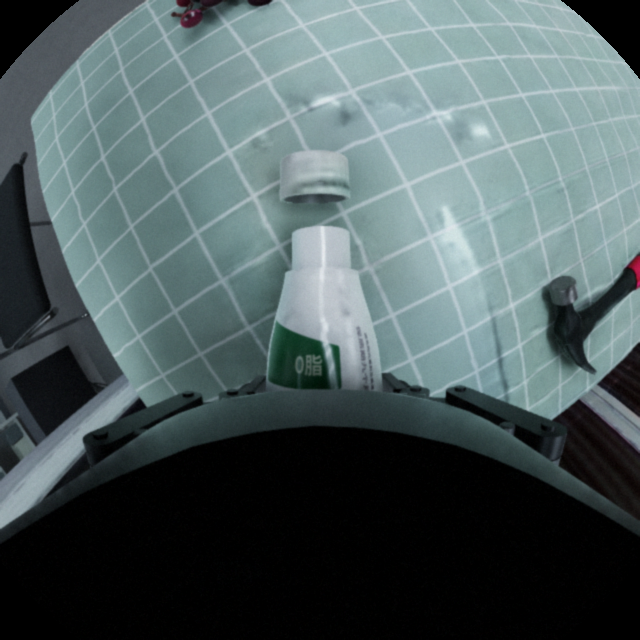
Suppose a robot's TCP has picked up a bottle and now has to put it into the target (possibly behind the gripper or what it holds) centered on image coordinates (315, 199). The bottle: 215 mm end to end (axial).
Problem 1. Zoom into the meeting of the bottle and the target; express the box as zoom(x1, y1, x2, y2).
zoom(200, 150, 480, 430)
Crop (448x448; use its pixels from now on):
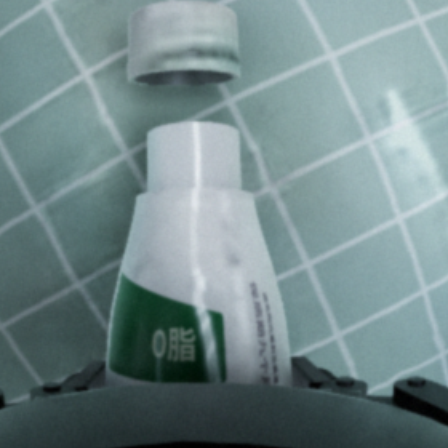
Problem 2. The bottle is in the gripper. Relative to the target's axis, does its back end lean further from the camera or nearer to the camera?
nearer
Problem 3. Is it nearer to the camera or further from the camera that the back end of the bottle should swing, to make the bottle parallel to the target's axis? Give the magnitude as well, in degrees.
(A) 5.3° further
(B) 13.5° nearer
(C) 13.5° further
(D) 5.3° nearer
C
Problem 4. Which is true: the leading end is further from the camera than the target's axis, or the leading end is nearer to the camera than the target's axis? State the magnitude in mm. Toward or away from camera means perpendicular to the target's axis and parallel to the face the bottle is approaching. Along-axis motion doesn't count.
Can't tell exactly from this view: probably between 9 mm nearer and 6 mm further. I'd look again from closer, or from another side.
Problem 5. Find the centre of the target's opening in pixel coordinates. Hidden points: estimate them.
(184, 78)
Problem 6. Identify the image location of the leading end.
(193, 134)
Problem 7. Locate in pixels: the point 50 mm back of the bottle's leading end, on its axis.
(196, 287)
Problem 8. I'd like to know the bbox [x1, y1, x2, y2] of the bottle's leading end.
[147, 121, 239, 145]
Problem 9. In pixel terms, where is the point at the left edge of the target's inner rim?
(133, 80)
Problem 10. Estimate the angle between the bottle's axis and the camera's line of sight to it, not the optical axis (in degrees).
75.1°
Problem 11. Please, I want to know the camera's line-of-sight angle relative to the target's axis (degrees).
81.3°
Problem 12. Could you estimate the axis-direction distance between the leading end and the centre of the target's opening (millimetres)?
20 mm
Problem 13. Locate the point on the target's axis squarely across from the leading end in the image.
(185, 135)
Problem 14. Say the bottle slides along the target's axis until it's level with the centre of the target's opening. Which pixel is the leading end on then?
(191, 76)
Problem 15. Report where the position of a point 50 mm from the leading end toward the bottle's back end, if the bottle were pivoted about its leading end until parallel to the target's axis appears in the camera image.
(196, 280)
